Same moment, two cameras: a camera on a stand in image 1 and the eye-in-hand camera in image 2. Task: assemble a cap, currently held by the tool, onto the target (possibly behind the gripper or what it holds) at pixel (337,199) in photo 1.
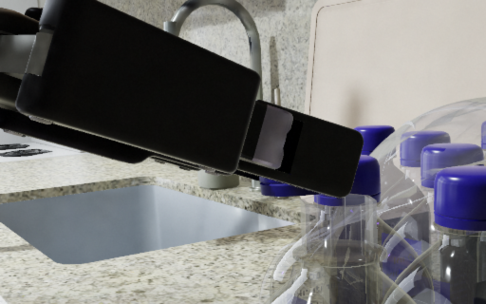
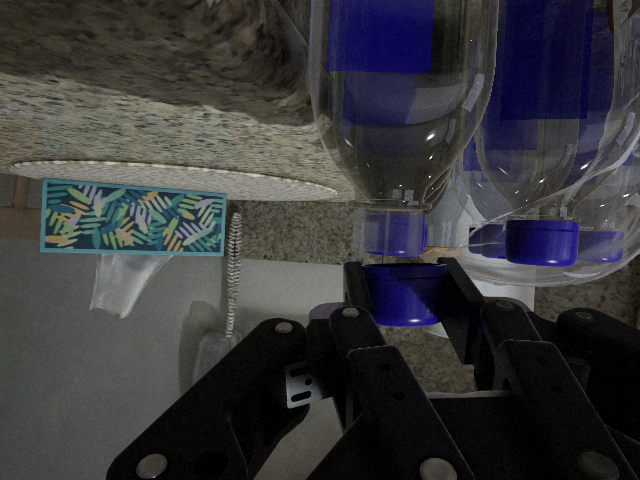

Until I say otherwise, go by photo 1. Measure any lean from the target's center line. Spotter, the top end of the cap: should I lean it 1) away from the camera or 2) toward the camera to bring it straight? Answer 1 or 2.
2
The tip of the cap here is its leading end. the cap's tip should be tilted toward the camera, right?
no
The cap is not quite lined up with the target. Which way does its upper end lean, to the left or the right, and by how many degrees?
To the left, 3°
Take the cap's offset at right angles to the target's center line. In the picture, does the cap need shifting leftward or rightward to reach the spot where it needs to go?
It needs shifting rightward.
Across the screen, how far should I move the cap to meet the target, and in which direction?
10 mm to the right
